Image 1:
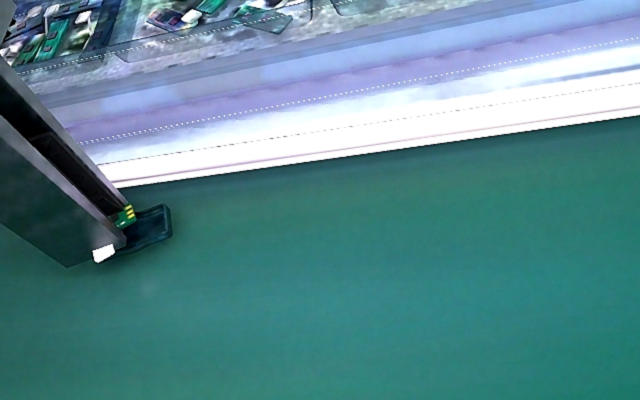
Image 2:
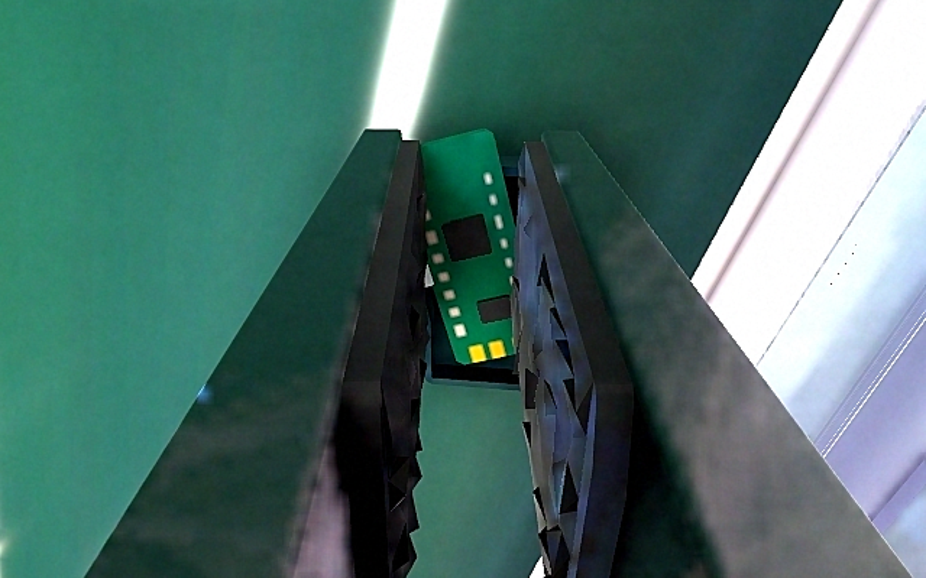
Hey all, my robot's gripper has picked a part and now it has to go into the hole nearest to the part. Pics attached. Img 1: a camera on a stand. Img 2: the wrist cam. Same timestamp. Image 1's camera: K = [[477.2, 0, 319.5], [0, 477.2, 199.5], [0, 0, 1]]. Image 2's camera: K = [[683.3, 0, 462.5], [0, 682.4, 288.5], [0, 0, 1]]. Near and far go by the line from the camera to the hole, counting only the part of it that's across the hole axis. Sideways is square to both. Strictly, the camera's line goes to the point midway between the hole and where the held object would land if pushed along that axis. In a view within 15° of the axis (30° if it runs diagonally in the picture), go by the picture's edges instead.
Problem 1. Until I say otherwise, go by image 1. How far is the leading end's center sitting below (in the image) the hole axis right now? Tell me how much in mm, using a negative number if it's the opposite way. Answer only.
6.6

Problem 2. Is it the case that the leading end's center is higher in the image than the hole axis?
No

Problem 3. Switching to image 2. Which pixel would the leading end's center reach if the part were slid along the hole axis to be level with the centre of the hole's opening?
(478, 230)

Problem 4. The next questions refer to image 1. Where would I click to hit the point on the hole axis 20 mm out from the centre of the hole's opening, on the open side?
(99, 205)

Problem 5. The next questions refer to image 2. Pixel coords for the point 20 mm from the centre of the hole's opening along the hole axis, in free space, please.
(459, 380)

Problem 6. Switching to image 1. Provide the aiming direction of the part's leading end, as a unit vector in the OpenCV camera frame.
[0.25, 0.62, 0.75]

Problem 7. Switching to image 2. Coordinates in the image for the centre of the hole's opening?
(479, 286)

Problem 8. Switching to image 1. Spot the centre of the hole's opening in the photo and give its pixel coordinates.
(129, 230)

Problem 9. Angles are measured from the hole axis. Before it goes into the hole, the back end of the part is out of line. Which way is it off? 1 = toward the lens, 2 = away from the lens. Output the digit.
2

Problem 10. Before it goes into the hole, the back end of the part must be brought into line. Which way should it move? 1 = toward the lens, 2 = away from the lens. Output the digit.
1

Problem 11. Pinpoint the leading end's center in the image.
(101, 230)

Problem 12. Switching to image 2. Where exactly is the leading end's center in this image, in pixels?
(473, 254)

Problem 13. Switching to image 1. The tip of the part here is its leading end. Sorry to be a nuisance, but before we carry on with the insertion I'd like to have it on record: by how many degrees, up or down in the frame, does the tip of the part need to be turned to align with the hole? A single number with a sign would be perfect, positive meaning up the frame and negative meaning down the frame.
+4.6°

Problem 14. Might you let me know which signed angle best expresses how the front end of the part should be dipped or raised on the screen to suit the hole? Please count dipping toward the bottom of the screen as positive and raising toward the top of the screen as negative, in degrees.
-4.6°

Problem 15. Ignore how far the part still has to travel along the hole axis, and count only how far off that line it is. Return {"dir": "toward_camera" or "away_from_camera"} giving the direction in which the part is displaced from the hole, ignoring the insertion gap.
{"dir": "away_from_camera"}

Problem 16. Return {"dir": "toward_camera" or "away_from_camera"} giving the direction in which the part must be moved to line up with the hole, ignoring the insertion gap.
{"dir": "toward_camera"}

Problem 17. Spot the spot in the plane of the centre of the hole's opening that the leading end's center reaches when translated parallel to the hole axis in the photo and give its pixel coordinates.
(111, 238)

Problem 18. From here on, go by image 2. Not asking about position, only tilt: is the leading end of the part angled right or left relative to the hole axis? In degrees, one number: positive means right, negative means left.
-7.4
